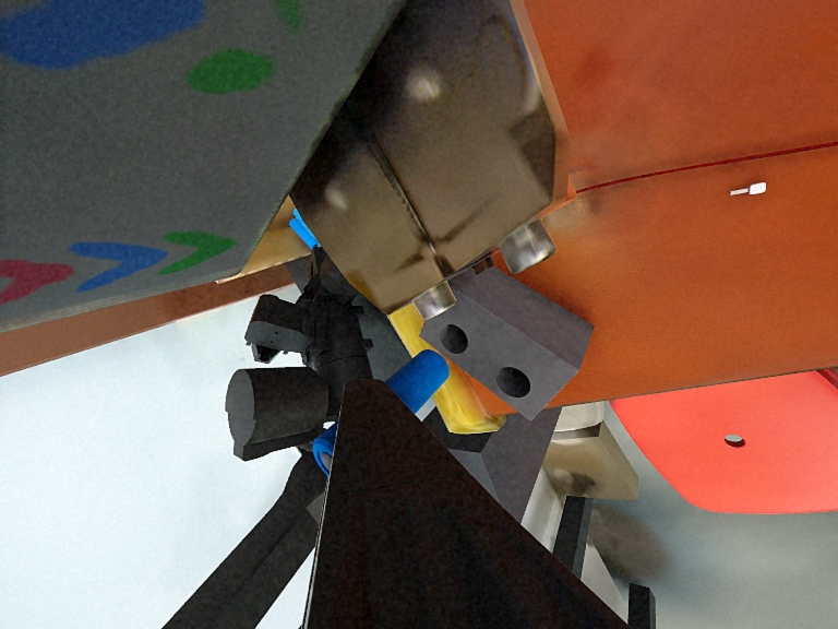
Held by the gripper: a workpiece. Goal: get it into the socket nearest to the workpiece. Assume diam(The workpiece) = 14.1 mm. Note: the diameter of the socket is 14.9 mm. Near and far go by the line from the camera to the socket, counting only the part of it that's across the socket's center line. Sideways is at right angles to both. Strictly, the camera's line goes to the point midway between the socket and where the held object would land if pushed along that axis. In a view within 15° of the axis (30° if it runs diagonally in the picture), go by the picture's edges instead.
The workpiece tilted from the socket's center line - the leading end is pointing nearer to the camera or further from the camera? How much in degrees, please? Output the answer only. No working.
nearer, 0.1°

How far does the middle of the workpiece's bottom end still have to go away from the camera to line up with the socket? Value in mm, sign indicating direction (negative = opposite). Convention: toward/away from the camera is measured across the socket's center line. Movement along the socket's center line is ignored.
8.1

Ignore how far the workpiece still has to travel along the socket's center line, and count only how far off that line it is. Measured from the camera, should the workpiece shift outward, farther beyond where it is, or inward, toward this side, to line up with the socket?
Outward

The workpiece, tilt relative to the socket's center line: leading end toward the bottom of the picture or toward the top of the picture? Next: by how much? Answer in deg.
up, 1.1°
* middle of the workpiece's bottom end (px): [433, 365]
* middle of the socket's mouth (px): [453, 339]
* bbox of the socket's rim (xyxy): [439, 324, 467, 353]
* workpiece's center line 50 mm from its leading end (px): [329, 464]
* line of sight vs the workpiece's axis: 45.6°
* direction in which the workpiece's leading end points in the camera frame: [0.56, -0.37, 0.74]
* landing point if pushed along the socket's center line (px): [468, 334]
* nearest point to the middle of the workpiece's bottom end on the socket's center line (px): [418, 369]
